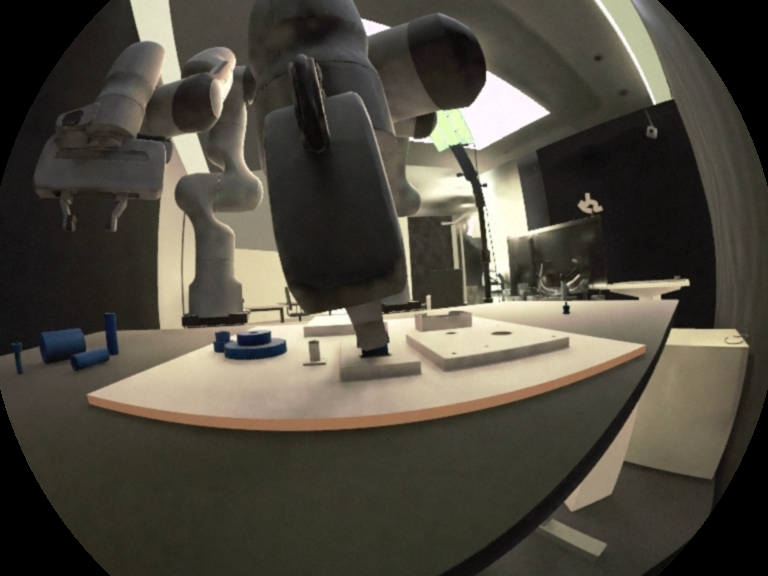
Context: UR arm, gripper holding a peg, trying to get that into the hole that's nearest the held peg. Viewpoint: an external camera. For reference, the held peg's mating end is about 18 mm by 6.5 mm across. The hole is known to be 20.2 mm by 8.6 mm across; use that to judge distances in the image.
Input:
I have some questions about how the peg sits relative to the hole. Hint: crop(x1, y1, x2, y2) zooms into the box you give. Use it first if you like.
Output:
crop(320, 310, 420, 410)
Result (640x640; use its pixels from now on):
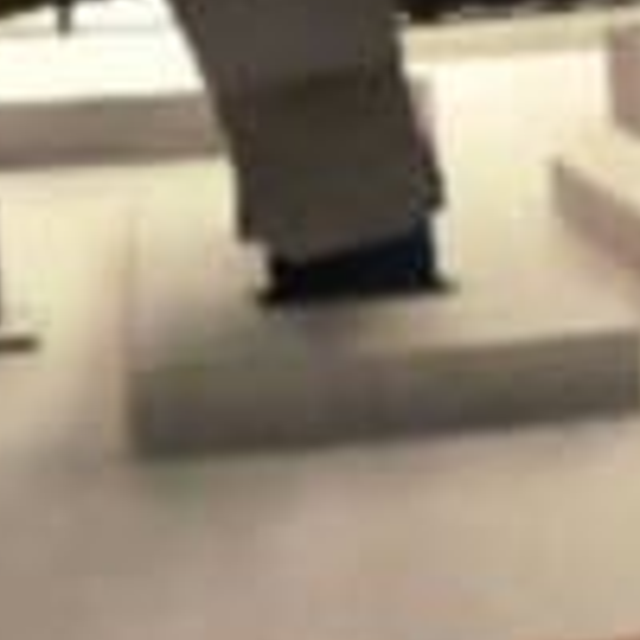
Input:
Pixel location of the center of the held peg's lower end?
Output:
(353, 280)
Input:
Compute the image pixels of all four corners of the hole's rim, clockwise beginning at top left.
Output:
(257, 290), (439, 275), (452, 293), (262, 308)
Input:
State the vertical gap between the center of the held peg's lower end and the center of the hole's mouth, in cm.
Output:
0.12
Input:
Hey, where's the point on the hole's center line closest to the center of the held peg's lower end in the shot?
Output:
(353, 281)
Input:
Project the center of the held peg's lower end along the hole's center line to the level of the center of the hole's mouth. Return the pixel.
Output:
(354, 291)
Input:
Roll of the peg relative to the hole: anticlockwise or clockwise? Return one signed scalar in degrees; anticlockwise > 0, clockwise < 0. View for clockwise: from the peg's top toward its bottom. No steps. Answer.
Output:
-3
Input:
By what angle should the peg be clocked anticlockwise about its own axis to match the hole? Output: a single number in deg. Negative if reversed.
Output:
+3
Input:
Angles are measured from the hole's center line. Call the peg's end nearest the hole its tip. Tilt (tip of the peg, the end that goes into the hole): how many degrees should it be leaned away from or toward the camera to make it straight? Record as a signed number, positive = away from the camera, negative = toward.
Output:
-11°
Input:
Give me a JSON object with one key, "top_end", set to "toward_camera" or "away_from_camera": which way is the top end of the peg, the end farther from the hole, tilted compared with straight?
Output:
{"top_end": "toward_camera"}
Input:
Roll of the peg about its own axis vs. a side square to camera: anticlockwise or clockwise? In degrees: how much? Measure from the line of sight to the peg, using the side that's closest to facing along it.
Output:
2° anticlockwise
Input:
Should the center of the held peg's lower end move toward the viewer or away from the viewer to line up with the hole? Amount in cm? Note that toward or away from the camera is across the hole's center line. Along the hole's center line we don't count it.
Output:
Hard to tell from this view: somewhere between 1.00 cm toward and 0.30 cm away. A closer look or another angle would help.
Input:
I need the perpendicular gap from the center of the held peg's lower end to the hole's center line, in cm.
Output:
0.03
